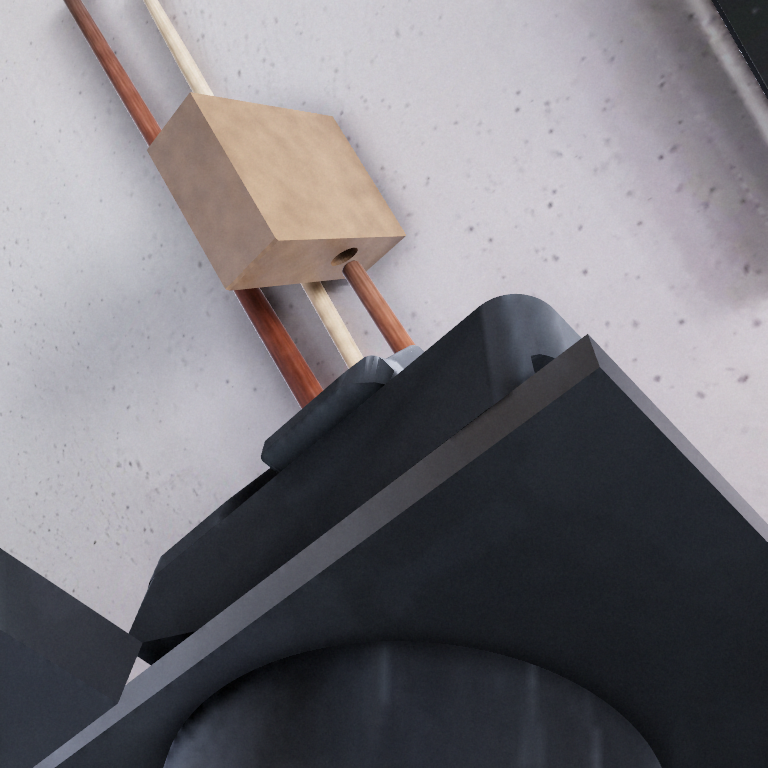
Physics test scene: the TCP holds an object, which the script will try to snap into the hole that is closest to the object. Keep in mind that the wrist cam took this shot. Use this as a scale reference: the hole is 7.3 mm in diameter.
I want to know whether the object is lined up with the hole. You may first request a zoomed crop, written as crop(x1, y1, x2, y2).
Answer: crop(290, 220, 440, 370)
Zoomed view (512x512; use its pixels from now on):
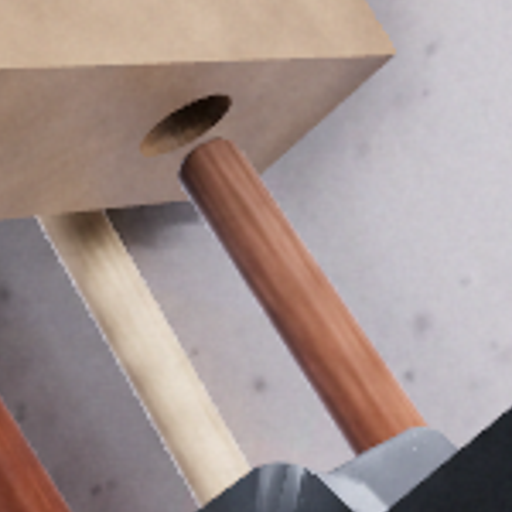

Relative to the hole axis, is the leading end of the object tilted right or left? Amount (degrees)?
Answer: left, 2 degrees

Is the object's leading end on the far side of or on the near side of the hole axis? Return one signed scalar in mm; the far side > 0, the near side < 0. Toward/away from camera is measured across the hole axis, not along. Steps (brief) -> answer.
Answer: Leading end at (202, 154), hole at (185, 125)
Gap along the axis ≈ 2.5 mm
Pushed straight in, it lands at (184, 124)
Its miss has a component of 0.9 px to the near side
Scale that way ≈ 4.72 px/mm
Offset = 0.9 / 4.72 = 0.2 mm
Answer: -0.2
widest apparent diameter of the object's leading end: 70 px
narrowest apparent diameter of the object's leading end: 28 px
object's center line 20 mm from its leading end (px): (354, 385)
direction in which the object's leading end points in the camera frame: [-0.52, -0.81, 0.26]
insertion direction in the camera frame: [-0.50, -0.85, 0.17]
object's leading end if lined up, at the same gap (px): (202, 154)
